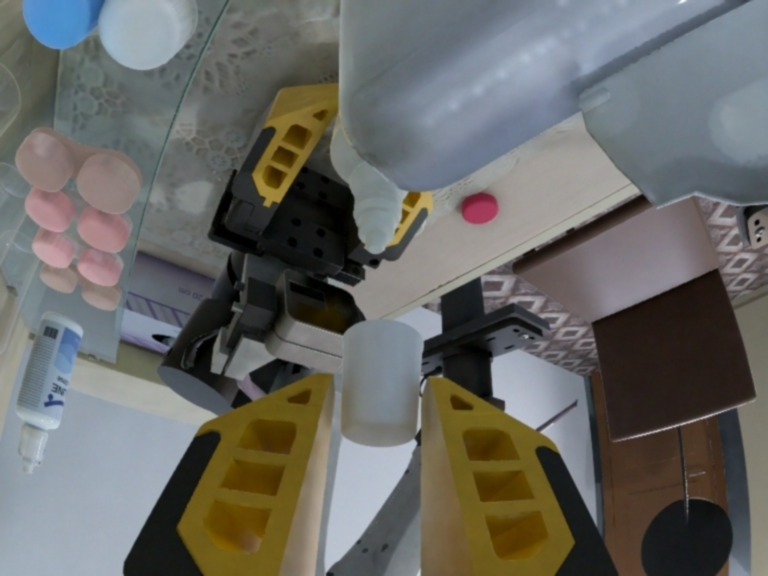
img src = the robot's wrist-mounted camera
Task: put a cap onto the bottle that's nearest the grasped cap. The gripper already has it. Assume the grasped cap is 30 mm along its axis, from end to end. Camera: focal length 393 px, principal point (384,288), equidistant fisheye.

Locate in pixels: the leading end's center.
(382,342)
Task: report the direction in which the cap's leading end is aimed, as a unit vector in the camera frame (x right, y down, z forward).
[0.04, -0.75, 0.66]
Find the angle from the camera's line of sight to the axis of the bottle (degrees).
55°
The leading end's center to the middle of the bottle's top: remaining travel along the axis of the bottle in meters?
0.0339 m
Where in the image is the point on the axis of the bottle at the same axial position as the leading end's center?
(370,341)
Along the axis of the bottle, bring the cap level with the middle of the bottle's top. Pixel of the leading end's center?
(385,251)
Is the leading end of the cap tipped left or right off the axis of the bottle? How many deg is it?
Right, 1°
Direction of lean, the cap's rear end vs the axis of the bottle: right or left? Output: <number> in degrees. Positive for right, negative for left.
-1
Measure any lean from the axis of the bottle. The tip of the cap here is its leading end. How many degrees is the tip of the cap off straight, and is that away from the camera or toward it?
12°, away from the camera
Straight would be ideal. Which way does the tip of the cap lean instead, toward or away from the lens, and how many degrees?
Away from the lens, 12°
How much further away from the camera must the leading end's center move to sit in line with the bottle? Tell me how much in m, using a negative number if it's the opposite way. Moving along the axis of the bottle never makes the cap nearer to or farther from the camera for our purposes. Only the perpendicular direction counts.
-0.0004
